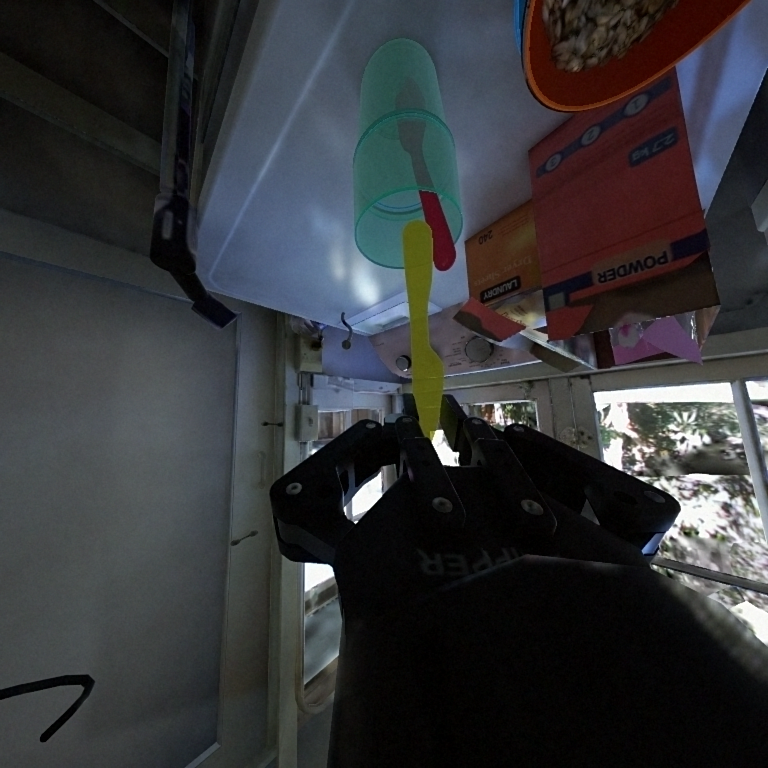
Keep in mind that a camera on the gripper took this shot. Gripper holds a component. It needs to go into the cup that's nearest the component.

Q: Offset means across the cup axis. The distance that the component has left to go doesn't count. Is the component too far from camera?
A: No
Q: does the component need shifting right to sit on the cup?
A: no
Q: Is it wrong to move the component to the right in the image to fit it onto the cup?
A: Yes
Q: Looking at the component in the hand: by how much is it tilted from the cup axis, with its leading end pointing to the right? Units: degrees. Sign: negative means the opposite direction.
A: 1
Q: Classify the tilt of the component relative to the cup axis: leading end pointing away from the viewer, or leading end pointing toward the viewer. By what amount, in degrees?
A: Toward, 5°
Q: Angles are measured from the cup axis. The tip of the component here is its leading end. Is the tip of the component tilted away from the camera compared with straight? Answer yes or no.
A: no
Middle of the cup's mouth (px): (407, 237)
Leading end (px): (416, 220)
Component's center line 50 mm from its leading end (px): (419, 287)
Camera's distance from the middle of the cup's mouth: 23.0 cm
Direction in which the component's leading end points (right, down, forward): [-0.03, -1.00, 0.06]
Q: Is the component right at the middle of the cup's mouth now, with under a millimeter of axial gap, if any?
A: Yes
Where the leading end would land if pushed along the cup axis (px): (416, 220)
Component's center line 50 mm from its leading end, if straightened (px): (420, 284)
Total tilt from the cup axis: 5°
